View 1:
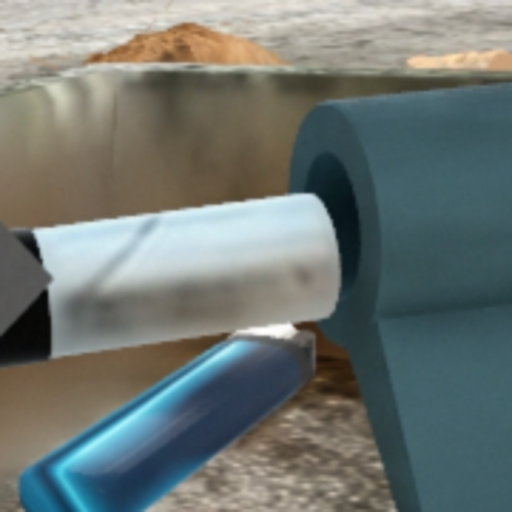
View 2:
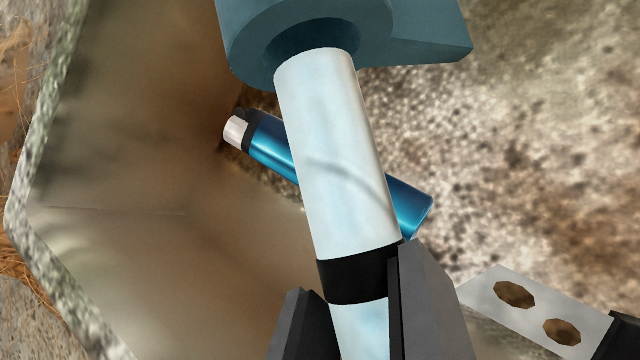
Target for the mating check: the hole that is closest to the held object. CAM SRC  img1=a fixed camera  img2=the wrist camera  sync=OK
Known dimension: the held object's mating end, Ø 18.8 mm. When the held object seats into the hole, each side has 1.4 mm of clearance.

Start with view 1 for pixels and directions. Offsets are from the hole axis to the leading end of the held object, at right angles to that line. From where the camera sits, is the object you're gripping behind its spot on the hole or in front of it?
Behind

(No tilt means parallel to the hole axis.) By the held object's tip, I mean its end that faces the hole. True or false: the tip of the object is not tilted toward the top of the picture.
False

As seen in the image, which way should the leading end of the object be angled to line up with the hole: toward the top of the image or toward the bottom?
bottom

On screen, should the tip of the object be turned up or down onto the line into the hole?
down

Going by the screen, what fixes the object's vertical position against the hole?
Bring it higher
